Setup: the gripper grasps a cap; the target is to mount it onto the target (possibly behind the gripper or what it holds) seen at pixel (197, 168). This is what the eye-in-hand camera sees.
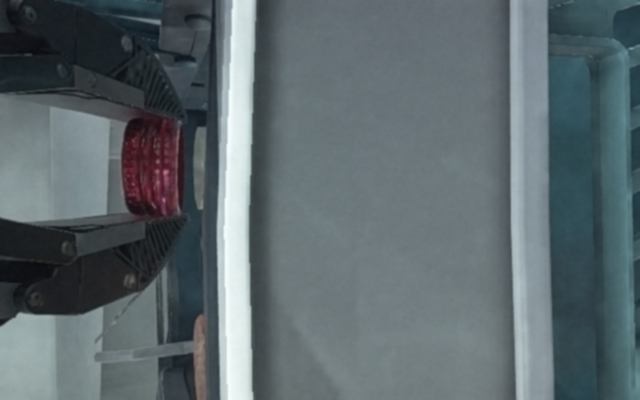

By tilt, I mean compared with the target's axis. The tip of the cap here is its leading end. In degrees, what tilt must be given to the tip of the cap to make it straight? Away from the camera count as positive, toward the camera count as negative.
+8.7°

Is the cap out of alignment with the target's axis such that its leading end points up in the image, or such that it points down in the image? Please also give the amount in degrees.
down, 0.8°

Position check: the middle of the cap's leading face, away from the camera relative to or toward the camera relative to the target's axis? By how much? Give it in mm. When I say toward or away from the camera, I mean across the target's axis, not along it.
Can't tell exactly from this view: probably between 10.0 mm toward and 5.0 mm away. A closer look or another angle would help.

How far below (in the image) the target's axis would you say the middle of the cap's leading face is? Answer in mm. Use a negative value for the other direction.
-0.1

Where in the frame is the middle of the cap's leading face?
[181, 168]

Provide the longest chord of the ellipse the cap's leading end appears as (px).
96 px

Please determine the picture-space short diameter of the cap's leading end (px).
7 px

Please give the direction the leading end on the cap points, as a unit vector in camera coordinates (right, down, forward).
[0.97, 0.01, 0.23]

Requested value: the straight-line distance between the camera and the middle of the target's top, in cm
18.5 cm

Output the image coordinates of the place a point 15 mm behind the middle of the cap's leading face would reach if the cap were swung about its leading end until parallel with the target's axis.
[141, 167]

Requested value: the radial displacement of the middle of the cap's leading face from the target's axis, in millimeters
0.6 mm
